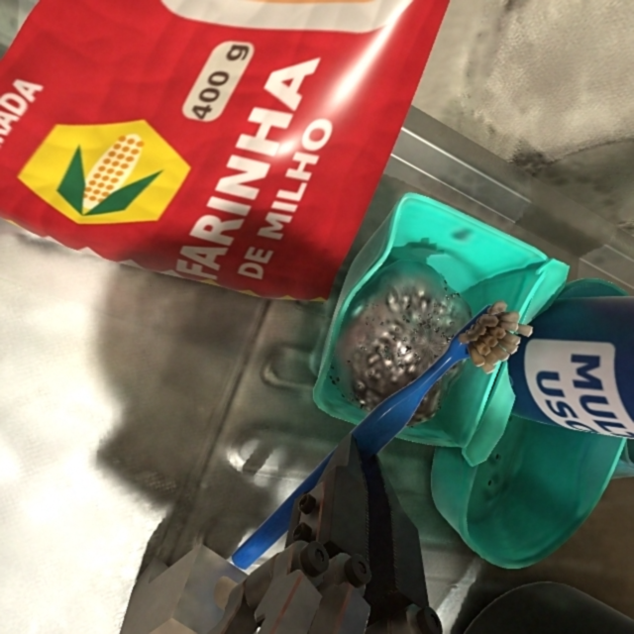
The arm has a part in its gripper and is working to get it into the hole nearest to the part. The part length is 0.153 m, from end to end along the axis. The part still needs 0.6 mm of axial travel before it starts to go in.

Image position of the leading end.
[237, 563]
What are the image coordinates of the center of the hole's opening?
[230, 596]
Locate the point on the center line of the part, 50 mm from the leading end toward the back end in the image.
[315, 488]
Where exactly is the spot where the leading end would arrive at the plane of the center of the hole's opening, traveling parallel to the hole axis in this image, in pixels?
[236, 563]
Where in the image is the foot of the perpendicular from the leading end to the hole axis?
[231, 595]
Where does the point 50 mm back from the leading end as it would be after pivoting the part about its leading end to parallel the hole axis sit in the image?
[315, 508]
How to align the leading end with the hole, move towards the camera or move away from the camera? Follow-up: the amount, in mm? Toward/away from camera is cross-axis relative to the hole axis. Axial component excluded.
towards, 9.2 mm
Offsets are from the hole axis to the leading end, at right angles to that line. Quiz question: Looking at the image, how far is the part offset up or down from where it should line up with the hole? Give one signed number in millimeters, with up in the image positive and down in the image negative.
+8.8 mm
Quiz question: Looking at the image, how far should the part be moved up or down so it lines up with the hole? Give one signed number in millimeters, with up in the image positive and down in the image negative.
-8.8 mm
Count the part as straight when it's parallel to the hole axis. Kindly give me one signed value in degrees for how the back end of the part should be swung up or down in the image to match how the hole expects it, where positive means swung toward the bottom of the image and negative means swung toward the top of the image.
+7°
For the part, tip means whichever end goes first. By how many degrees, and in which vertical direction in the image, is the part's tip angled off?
7° down
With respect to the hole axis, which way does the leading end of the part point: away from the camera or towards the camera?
towards
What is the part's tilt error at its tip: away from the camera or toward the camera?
The tip is off by 8° toward the camera.
